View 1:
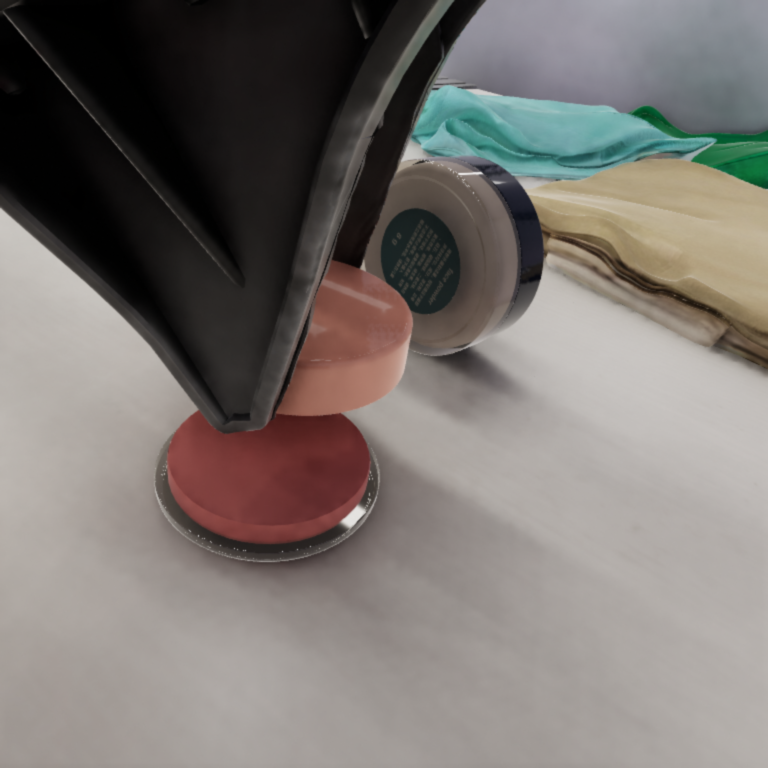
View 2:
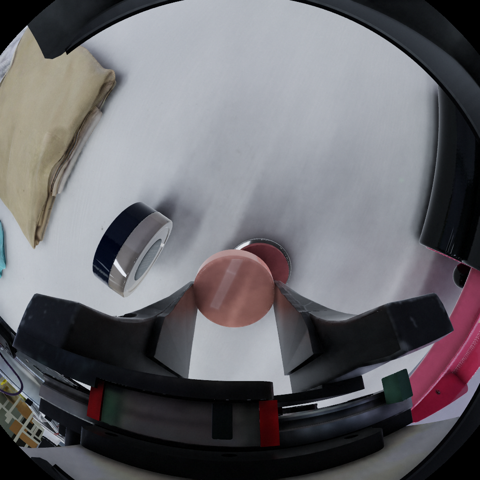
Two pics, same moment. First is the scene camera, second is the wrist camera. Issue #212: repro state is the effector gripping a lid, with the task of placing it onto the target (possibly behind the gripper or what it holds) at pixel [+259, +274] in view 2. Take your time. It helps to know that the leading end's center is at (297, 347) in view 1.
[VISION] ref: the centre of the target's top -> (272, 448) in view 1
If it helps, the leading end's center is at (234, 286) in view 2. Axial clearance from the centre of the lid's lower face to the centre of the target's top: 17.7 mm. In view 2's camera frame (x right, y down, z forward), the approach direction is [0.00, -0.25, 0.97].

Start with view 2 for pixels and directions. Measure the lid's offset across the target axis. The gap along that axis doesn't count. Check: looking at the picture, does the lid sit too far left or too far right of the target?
Too far left
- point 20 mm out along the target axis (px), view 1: (276, 381)
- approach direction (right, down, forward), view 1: [-0.15, 0.81, 0.56]
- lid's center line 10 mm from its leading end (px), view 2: (234, 293)
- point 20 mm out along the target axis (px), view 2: (261, 285)
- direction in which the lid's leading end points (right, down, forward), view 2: [-0.01, -0.25, 0.97]
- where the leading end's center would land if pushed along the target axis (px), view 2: (234, 276)
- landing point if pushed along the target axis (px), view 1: (292, 402)
